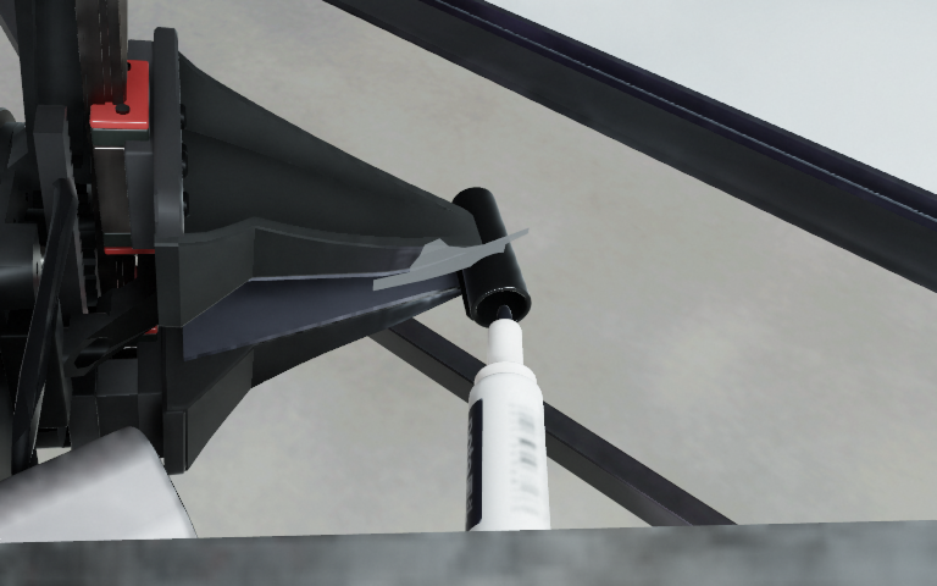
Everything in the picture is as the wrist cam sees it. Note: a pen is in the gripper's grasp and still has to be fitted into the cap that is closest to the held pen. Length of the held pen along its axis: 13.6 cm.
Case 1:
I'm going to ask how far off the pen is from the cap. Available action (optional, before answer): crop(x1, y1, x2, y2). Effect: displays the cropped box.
crop(390, 210, 610, 430)
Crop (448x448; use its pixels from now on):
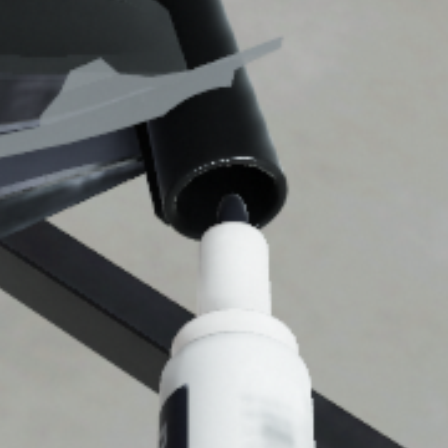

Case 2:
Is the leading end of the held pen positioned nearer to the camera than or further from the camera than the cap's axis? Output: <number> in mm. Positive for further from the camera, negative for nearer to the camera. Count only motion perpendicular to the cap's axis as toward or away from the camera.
-4.3

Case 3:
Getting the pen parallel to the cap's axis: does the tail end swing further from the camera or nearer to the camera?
further

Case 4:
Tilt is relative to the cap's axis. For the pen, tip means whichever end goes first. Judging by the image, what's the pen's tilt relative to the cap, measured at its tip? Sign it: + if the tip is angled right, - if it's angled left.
10°

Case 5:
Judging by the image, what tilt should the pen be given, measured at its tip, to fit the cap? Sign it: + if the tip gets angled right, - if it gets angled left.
-10°

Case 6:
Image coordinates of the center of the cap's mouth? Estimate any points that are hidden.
(226,202)

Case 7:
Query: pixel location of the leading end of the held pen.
(231,196)

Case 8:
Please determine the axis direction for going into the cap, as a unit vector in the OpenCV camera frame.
[-0.18, -0.73, 0.66]

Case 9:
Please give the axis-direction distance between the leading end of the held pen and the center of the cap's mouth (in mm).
3.1 mm

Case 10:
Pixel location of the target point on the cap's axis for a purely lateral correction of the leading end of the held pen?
(232,222)

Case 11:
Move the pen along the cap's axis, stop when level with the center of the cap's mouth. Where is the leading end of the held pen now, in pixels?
(226,176)
